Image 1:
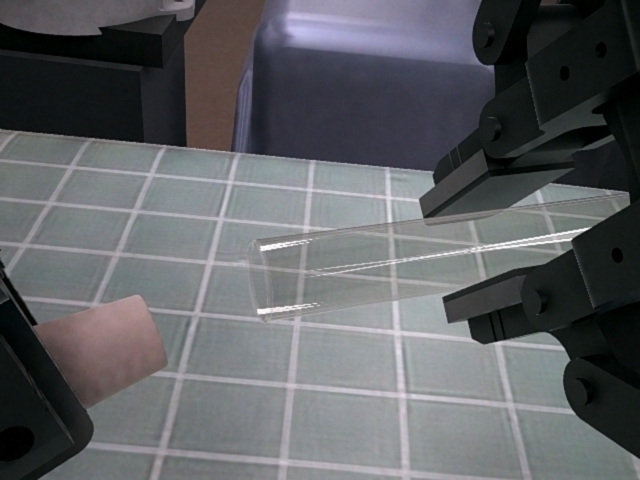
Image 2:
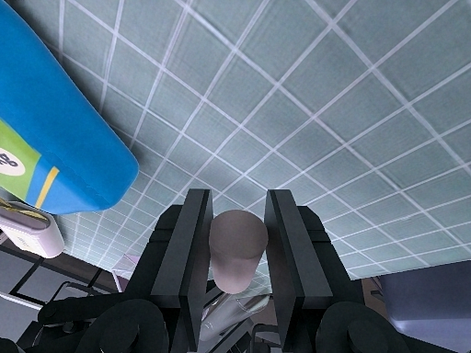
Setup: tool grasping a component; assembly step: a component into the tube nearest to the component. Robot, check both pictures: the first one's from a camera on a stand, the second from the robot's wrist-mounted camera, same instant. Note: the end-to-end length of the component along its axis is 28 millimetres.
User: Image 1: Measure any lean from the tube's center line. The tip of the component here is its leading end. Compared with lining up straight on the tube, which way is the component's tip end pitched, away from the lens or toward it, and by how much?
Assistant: Away from the lens, 2°

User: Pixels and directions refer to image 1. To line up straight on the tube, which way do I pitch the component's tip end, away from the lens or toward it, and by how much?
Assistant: Toward the lens, 2°

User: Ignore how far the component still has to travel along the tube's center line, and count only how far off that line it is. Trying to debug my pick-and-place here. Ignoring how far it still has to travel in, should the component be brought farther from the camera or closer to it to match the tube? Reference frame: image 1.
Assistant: Farther

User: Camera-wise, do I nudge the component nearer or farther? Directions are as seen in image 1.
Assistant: farther

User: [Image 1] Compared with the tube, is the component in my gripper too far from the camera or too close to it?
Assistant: It's too close to the camera.

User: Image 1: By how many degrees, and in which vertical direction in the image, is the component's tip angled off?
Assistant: 14° up

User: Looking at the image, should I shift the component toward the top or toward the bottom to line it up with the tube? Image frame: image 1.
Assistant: Shift it toward the top of the image.

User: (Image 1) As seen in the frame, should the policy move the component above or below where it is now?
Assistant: Above

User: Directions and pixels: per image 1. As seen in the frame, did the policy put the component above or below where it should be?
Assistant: Below
